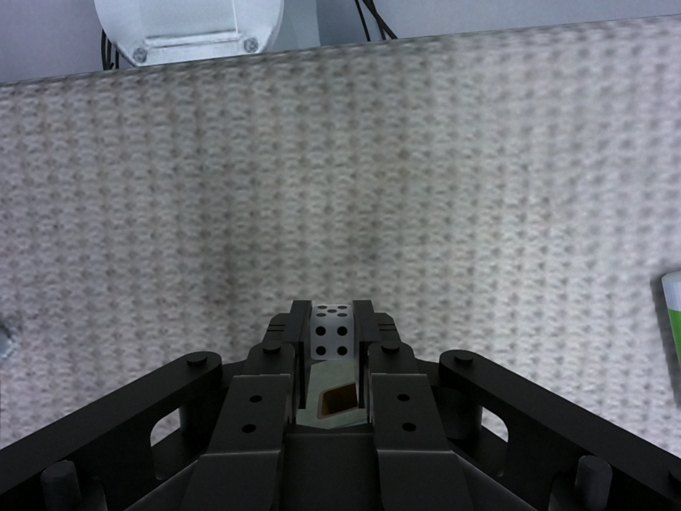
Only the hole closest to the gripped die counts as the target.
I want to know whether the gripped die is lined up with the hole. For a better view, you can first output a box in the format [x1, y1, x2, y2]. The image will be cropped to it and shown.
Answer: [250, 260, 470, 480]
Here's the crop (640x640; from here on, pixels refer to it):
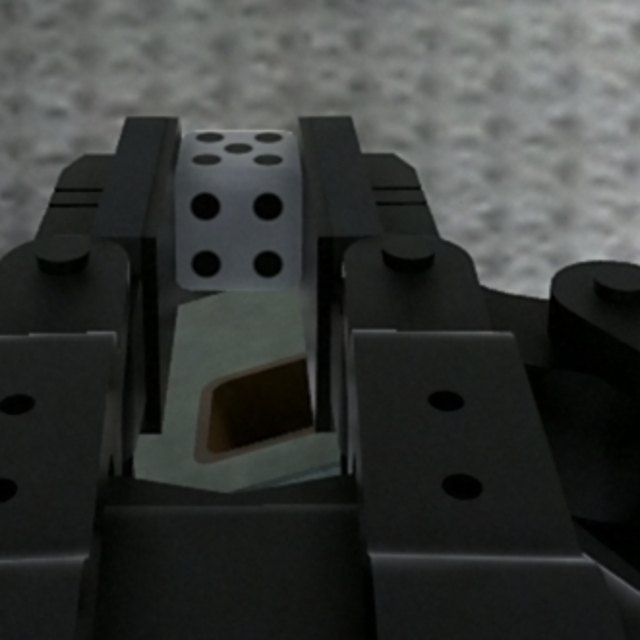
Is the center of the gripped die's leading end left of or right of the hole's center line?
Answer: right
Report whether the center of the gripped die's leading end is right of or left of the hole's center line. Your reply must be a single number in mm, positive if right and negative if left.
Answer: 1
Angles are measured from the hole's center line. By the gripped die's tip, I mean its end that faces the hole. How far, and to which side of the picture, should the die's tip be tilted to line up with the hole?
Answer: 17° to the right
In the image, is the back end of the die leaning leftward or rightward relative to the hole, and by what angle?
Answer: Rightward, 17°
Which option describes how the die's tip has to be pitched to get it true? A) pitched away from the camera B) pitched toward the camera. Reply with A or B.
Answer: B
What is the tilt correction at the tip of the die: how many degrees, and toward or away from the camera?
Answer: 8° toward the camera
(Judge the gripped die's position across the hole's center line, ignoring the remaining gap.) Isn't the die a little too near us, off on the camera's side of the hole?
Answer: Yes
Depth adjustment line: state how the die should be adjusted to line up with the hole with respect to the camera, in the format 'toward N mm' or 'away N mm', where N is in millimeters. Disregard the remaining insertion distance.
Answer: away 8 mm
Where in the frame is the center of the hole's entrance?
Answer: (278, 399)
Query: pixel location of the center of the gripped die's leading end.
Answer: (239, 265)
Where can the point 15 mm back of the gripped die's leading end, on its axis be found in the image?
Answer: (238, 154)
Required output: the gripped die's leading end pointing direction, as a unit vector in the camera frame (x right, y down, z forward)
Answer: [0.00, 0.97, 0.24]
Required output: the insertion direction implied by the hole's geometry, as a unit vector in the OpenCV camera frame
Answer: [0.30, 0.94, 0.15]
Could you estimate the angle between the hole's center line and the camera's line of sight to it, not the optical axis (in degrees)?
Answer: 64°
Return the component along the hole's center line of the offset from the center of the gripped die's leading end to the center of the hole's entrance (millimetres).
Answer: 23 mm
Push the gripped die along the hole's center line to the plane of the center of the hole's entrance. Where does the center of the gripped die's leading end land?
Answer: (292, 426)
